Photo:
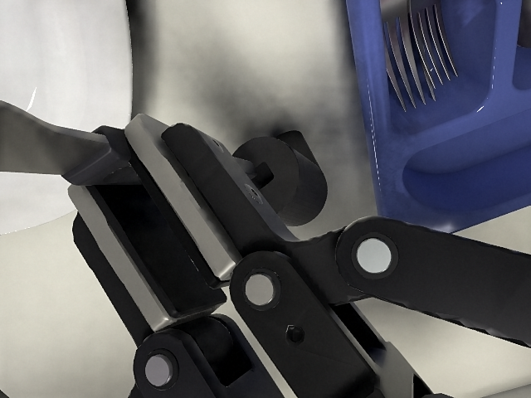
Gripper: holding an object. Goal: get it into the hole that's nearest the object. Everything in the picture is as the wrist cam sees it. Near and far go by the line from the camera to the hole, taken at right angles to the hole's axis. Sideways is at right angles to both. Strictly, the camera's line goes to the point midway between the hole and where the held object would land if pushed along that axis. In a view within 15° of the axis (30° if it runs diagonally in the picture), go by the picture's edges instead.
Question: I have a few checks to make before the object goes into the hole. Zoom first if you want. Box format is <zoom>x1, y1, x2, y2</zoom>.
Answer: <zoom>210, 140, 310, 240</zoom>
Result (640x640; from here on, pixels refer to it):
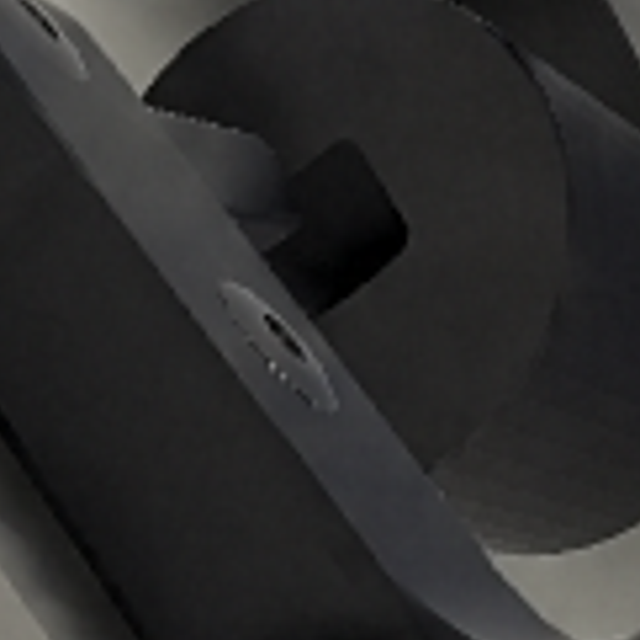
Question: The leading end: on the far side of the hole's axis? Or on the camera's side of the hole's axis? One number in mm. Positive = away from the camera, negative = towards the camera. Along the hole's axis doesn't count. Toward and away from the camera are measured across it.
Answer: +2
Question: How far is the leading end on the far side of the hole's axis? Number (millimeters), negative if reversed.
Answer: +2
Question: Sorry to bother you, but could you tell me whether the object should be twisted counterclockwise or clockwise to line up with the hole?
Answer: Counterclockwise
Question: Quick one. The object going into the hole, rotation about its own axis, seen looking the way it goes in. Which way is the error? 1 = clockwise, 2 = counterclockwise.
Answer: 1
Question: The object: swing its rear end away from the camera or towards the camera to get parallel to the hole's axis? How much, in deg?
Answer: Away, 15 deg
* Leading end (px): (235, 208)
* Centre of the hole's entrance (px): (319, 237)
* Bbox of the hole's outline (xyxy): [222, 131, 418, 342]
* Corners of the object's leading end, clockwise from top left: (159, 191), (262, 130), (312, 225), (209, 285)
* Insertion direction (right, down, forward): [0.41, 0.14, 0.90]
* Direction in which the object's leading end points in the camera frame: [0.22, -0.03, 0.98]
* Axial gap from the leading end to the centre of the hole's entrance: 10 mm
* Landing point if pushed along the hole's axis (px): (298, 236)
